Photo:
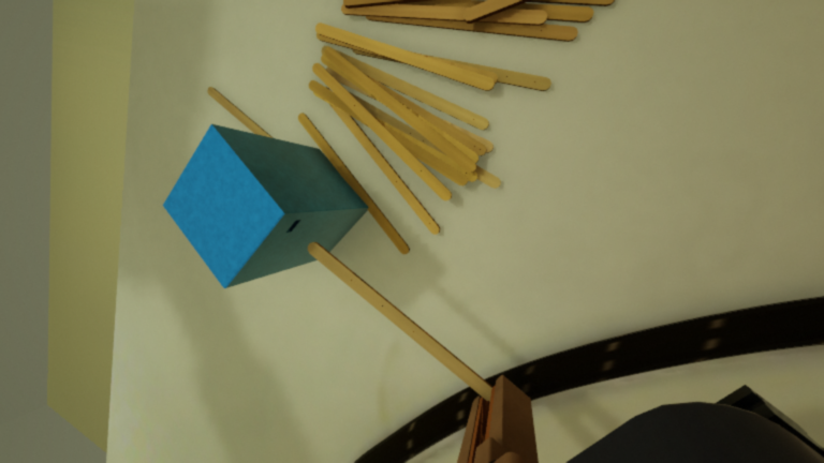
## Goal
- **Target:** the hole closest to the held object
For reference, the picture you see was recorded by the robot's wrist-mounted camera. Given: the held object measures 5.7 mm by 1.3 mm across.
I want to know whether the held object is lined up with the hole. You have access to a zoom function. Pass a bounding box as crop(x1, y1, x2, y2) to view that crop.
crop(280, 210, 390, 320)
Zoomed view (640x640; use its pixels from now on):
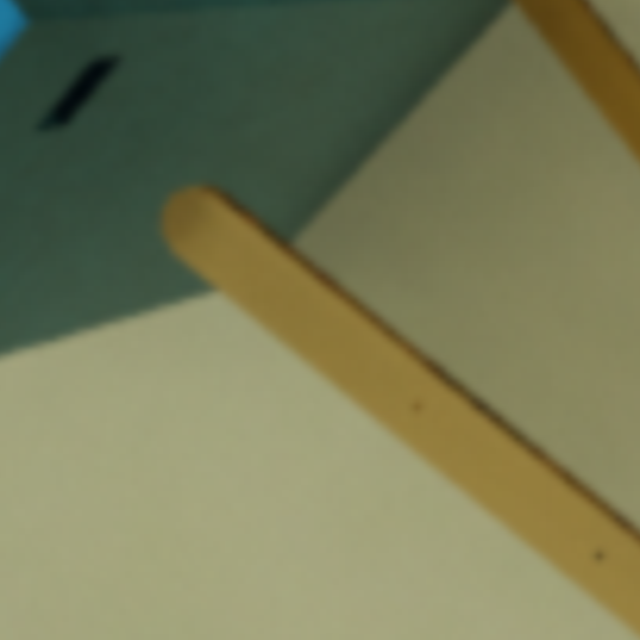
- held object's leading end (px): (172, 200)
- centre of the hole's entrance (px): (78, 93)
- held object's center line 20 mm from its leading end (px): (380, 371)
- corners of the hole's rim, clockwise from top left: (92, 60), (122, 57), (65, 126), (34, 130)
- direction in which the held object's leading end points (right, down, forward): [-0.78, -0.62, 0.10]
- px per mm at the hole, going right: 14.5
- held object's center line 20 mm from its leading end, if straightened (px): (342, 407)
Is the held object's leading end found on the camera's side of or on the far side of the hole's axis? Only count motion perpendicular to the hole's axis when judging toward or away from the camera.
far side
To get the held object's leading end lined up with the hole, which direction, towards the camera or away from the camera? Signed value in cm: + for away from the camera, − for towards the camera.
-0.41
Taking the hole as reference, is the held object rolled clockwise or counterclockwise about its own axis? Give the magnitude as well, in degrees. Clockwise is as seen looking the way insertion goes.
Unclear from this view: somewhere between 10° clockwise and 26° counterclockwise. A closer look or another angle would help.
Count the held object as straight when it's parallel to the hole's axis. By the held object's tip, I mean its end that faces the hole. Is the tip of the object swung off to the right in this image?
No.
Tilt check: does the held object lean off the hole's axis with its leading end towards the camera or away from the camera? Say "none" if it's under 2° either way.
none
